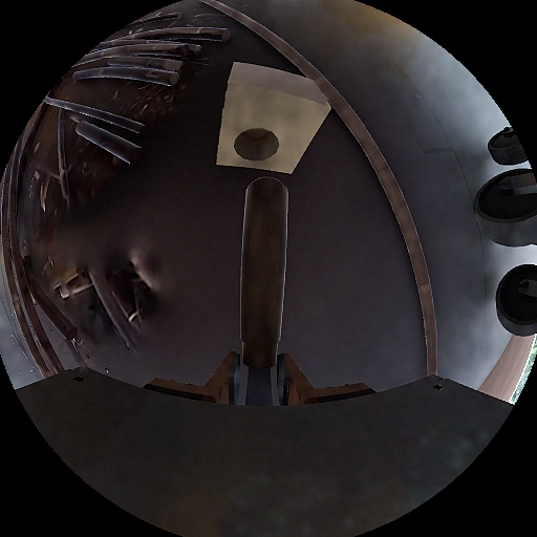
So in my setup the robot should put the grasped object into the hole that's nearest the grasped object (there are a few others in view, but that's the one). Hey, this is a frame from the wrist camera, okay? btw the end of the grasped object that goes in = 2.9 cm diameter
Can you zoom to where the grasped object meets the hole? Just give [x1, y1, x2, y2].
[110, 80, 420, 390]
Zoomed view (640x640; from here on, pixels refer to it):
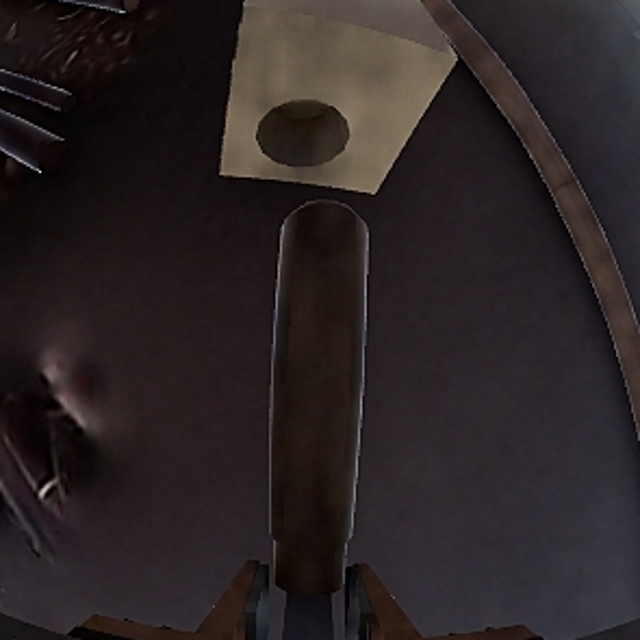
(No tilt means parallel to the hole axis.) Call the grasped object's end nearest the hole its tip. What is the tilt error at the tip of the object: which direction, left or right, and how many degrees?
Right, 6°
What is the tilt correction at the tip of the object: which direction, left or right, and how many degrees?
Left, 6°
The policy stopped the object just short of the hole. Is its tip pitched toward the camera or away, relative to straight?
Its tip is pitched toward the camera.
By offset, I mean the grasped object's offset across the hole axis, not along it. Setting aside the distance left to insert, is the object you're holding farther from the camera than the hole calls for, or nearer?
Farther
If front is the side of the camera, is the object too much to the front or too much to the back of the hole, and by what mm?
Too much to the back, 16 mm.
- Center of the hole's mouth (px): x=303, y=135
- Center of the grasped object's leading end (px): x=325, y=215
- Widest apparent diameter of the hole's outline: 94 px
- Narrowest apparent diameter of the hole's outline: 67 px
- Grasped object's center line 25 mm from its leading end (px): x=322, y=281
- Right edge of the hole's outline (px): x=350, y=133
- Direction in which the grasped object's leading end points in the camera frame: [0.04, -0.99, 0.12]
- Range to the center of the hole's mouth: 14.8 cm
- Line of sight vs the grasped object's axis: 58°
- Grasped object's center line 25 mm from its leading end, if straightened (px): x=330, y=276
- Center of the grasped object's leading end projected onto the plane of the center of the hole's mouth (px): x=321, y=166
